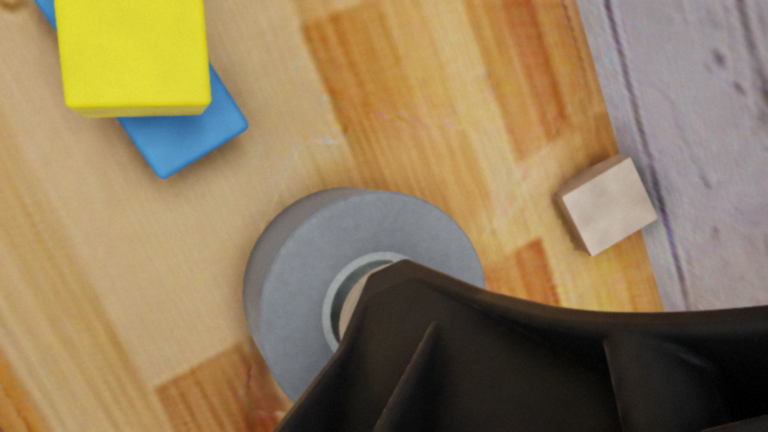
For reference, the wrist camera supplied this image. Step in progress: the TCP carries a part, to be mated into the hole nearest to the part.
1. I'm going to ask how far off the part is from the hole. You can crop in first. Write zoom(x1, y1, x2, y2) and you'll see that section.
zoom(250, 170, 480, 400)
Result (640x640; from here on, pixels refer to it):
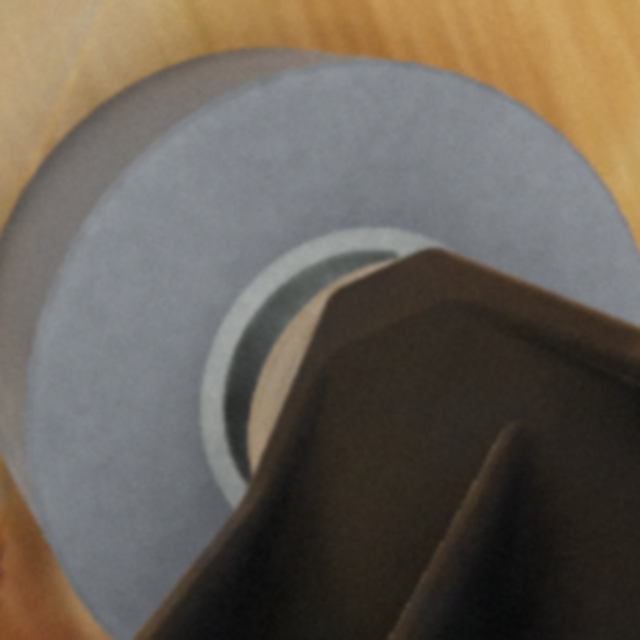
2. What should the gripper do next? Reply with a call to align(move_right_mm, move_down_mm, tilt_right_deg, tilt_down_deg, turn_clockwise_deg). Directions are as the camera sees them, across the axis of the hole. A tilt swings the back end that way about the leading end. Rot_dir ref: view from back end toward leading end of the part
align(5.1, 3.7, -8, -4, 0)
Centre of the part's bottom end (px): (392, 413)
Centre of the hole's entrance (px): (366, 395)
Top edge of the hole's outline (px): (366, 250)
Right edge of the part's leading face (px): (525, 392)
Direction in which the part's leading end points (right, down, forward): [-0.48, -0.15, 0.87]
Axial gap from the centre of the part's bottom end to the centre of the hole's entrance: 21 mm
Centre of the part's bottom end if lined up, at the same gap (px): (440, 445)
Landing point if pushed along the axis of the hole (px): (321, 366)
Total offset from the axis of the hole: 6 mm
